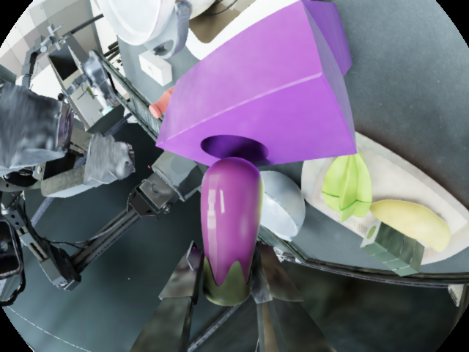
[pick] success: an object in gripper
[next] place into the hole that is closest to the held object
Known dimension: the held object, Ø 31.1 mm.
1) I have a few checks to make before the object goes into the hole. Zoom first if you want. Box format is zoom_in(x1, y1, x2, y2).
zoom_in(130, 92, 390, 352)
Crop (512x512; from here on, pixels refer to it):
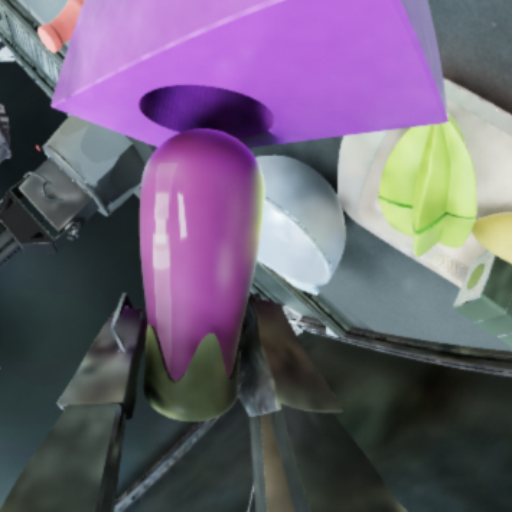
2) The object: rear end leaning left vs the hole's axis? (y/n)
No
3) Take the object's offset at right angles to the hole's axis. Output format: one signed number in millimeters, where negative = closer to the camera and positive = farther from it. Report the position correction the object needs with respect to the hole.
-4.4
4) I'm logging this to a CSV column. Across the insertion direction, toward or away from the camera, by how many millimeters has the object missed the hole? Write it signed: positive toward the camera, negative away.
-4.4
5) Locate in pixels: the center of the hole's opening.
(206, 116)
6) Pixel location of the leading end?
(206, 132)
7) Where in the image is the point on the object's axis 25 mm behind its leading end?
(200, 227)
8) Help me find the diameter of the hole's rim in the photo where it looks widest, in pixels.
136
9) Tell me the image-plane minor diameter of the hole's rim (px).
51
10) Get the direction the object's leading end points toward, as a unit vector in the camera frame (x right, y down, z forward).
[0.06, -0.97, 0.24]
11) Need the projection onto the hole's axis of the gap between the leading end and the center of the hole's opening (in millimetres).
2.8
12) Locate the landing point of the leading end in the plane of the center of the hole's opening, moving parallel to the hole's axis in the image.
(207, 122)
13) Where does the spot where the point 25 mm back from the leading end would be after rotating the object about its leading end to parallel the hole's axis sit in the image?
(193, 227)
